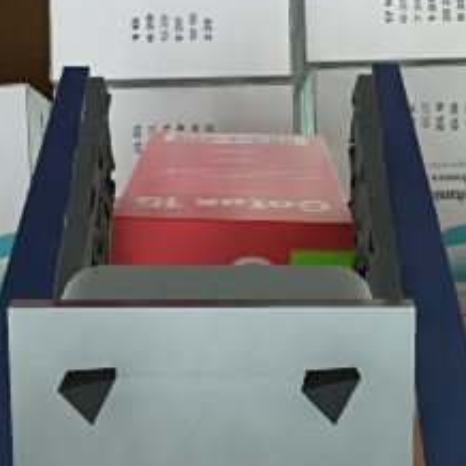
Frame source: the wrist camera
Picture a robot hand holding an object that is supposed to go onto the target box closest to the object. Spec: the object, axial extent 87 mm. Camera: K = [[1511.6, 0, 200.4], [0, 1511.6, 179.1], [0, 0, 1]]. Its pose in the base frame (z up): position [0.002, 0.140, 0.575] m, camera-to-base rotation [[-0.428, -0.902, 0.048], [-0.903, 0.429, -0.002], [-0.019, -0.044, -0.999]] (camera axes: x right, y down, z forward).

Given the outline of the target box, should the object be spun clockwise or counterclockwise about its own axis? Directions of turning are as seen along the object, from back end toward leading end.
Counterclockwise
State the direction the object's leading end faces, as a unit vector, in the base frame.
[0.18, -0.10, -0.98]
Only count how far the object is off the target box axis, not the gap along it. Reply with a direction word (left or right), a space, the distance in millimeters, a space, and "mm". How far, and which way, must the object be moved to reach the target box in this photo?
left 14.2 mm
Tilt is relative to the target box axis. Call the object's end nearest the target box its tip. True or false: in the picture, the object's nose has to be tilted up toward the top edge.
False
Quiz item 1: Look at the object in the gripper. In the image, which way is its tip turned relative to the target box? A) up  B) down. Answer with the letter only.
A
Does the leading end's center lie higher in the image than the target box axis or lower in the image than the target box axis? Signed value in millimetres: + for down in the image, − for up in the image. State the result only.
+6.0
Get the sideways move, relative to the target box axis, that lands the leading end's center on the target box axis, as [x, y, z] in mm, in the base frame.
[11.5, 10.3, 0.0]
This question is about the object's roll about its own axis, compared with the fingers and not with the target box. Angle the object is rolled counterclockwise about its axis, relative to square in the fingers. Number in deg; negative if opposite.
-2
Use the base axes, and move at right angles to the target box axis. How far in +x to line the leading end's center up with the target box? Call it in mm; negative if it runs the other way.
+11.5
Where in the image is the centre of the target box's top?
[176, 212]
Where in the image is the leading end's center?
[234, 233]
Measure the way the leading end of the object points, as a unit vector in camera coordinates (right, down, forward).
[0.03, -0.17, 0.99]
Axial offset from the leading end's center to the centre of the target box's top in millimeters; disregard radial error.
Unclear when looking along the axis: roughly 79 to 118 mm. A side view would help.
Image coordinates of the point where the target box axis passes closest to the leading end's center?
[160, 202]
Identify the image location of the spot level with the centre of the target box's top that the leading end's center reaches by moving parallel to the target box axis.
[232, 236]
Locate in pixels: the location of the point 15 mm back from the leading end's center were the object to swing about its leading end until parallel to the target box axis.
[234, 232]
